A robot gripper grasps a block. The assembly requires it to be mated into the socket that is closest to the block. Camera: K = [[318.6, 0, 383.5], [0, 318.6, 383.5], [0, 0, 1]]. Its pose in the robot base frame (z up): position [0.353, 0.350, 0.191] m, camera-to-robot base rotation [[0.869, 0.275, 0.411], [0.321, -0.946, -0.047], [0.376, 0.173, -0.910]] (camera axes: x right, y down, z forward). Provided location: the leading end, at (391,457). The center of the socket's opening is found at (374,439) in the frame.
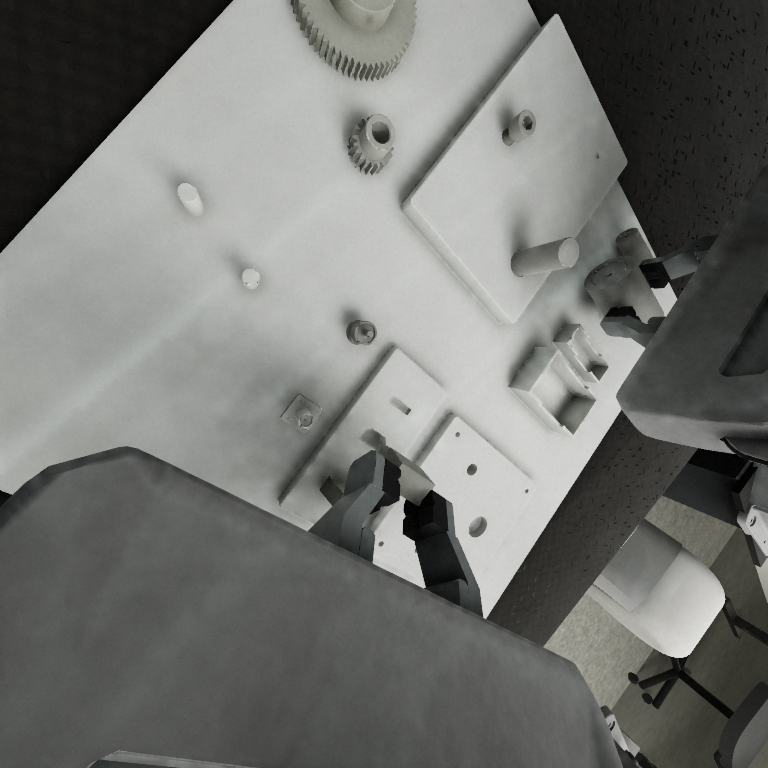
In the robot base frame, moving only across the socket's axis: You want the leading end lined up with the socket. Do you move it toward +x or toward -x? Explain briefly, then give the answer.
Move to the right ≈ 4.4 mm, along [0.94, 0.35, 0.00]
Move toward the bottom of the picture ≈ 3.8 mm, along [0.35, -0.94, 0.00]
x: 4.4 × 0.94 + 3.8 × 0.35 = 5.5 mm
Answer: +x

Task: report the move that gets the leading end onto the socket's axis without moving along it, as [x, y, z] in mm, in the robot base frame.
[5.5, -2.1, 0.0]

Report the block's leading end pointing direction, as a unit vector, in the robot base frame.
[0.04, 0.09, -0.99]

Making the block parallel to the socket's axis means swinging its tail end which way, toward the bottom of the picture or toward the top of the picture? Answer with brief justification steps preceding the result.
Leading end at (391,457)
20 mm back along its center line: (405,478)
If it were straight, that would be at (408,474)
The difference has a component of 3.0 px toward the bottom of the picture
At about 2.05 px/mm, that's 3.0 / 2.05 = 1.5 mm
Its tail end leans asin(1.5 / 20) = 4° that way, so its leading end points toward the top of the picture
Answer: up

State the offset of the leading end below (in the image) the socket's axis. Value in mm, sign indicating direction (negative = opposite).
-3.8

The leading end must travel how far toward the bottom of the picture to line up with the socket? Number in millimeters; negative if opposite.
3.8

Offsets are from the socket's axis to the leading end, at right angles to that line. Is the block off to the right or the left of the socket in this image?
The left

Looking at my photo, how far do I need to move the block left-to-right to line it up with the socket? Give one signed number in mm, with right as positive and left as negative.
+4.4 mm

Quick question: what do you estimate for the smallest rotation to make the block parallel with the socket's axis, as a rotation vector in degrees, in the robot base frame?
[-5, 3, 0]
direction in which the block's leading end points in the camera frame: [-0.31, -0.25, 0.92]
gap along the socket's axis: 36.8 mm
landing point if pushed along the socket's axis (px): (367,434)
